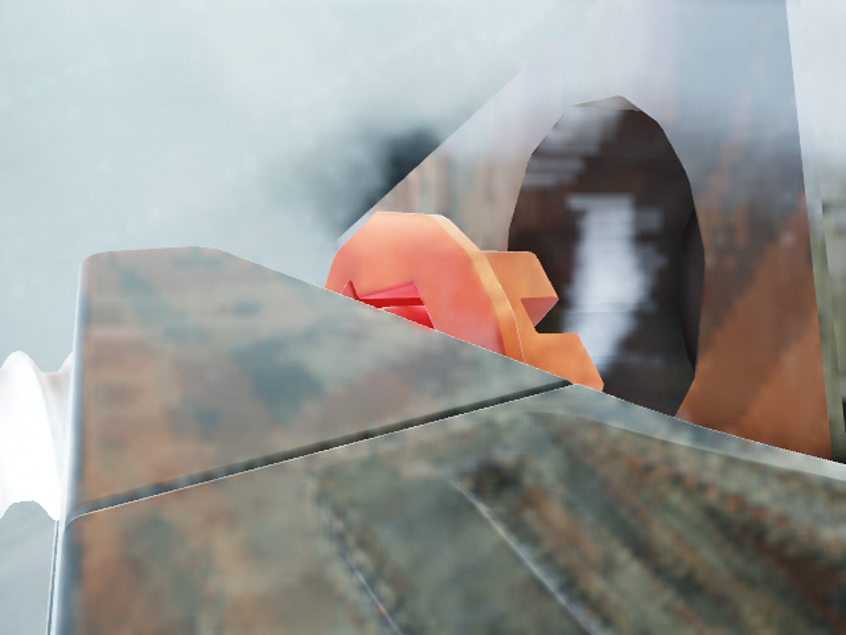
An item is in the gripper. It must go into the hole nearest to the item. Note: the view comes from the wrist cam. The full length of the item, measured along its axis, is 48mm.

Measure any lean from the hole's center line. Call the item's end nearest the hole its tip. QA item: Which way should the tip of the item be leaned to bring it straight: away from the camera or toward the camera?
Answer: The tip should be leaned 14.5° toward the camera.
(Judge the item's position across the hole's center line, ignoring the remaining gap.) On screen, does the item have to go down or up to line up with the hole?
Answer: Up
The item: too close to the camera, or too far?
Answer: Too far
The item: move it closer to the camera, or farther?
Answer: Closer
